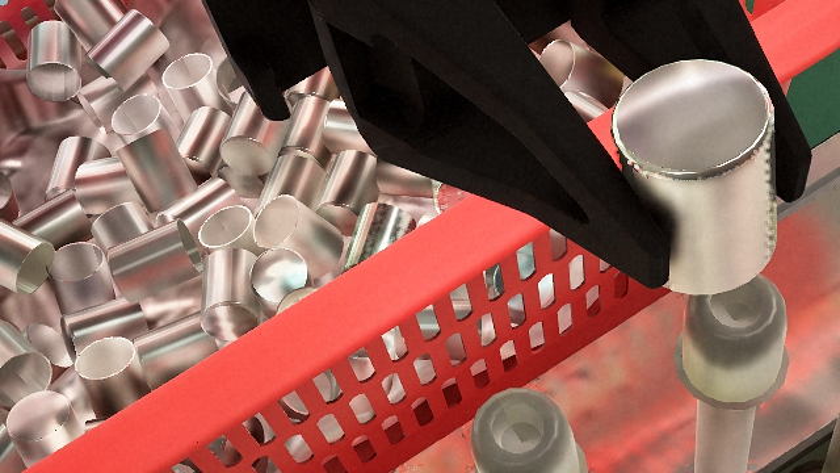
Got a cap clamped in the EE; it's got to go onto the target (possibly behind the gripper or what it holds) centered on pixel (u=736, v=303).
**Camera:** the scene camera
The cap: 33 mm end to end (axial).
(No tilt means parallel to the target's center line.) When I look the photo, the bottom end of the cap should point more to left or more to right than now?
left

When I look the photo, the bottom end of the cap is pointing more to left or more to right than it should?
right

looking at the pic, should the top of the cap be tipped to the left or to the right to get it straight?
right

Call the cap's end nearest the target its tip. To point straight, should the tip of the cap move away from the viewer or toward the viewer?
away

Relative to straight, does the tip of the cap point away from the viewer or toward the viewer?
toward

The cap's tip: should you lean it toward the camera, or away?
away

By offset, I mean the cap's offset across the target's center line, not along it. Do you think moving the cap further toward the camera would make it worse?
Yes

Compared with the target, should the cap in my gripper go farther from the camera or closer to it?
It should go farther from the camera.

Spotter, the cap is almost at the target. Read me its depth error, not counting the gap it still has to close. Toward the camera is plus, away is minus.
+5 mm

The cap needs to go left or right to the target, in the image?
Right

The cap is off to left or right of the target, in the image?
Left

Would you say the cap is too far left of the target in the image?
Yes
